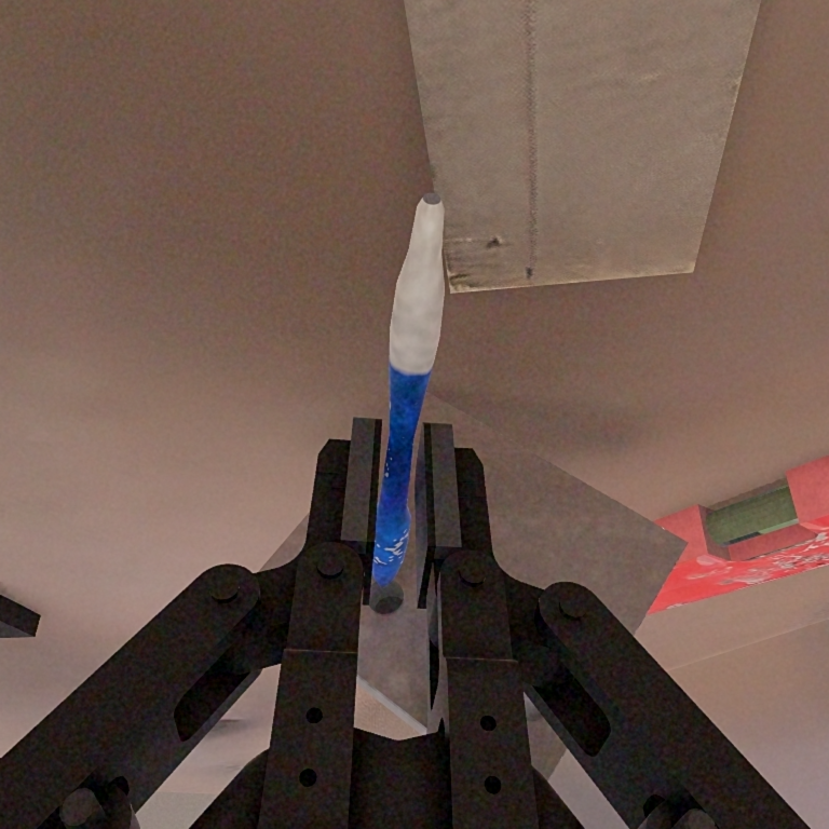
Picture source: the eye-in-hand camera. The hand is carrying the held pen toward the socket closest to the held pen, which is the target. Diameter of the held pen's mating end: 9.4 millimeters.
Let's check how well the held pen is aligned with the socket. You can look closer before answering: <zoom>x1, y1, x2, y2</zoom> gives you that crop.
<zoom>330, 530, 440, 640</zoom>
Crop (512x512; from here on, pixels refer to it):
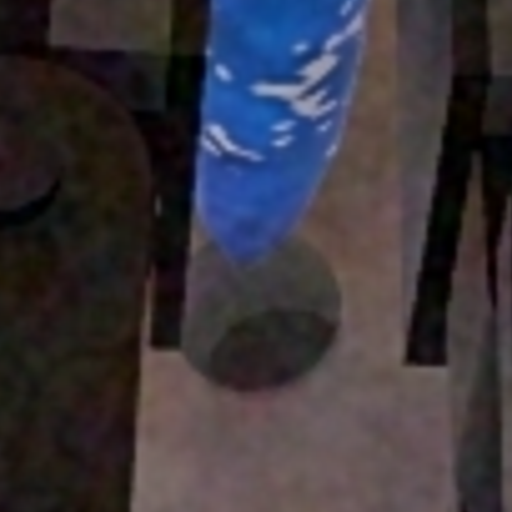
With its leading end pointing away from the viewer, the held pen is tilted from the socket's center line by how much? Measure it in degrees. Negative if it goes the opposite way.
-1
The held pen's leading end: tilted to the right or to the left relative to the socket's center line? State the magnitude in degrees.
left, 10 degrees
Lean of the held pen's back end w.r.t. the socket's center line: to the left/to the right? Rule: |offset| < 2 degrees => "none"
right
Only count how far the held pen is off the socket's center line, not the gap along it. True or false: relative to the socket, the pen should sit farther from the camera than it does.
False
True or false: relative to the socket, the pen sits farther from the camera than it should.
True
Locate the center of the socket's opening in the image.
(255, 307)
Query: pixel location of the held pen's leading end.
(242, 260)
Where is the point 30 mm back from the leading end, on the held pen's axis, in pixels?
(269, 63)
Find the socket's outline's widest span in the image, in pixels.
173 px
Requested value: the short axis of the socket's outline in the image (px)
163 px
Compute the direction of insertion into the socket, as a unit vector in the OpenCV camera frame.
[0.07, 0.52, 0.85]
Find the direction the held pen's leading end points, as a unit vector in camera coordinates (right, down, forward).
[-0.09, 0.59, 0.81]
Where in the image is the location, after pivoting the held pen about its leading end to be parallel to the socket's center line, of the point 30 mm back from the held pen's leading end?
(190, 99)
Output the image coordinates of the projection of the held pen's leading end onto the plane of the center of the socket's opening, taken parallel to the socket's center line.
(254, 296)
